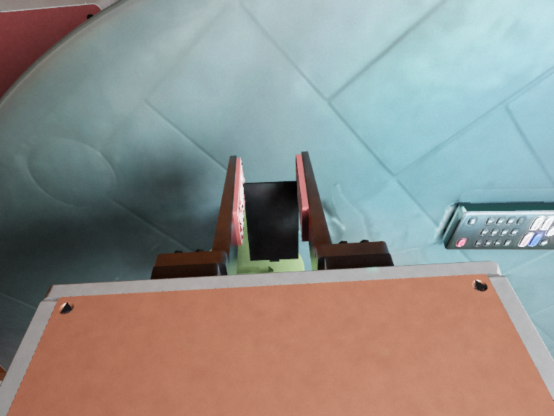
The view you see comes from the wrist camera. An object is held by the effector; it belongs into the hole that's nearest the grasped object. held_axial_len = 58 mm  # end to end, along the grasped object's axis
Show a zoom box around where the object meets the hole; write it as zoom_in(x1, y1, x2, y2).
zoom_in(180, 80, 430, 330)
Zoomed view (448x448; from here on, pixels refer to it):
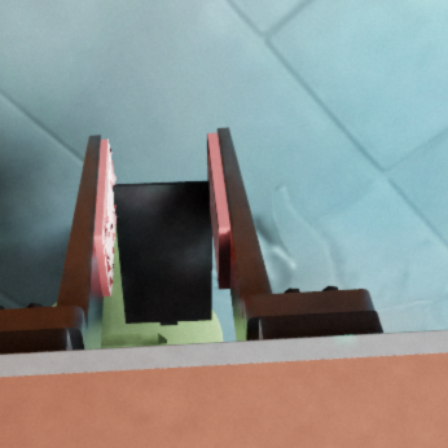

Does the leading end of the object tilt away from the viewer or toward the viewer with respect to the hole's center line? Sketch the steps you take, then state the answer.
Leading end at [169, 323]
50 mm back along its center line: [163, 202]
If it were straight, that would be at [163, 207]
The difference has a component of 5.0 px away from the viewer
At about 2.12 px/mm, that's 5.0 / 2.12 = 2.4 mm
Its rear end leans asin(2.4 / 50) = 3° that way, so its leading end points toward the viewer
Answer: toward

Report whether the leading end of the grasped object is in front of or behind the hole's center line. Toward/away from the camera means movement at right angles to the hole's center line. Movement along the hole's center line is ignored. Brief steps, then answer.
Leading end at [169, 323], hole at [127, 339]
Gap along the axis ≈ 29.7 mm
Pushed straight in, it lands at [171, 379]
Its miss has a component of 43.8 px toward the viewer
Scale that way ≈ 2.1 px/mm
Offset = 43.8 / 2.1 = 20.9 mm
Answer: in front

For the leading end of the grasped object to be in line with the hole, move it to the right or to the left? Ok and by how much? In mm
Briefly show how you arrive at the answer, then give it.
Leading end at [169, 323], hole at [127, 339]
Gap along the axis ≈ 29.7 mm
Pushed straight in, it lands at [171, 379]
Its miss has a component of 41.3 px to the right
Scale that way ≈ 2.7 px/mm
Offset = 41.3 / 2.7 = 15.3 mm
Answer: 15.3 mm left
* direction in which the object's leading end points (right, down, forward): [0.03, 0.79, 0.61]
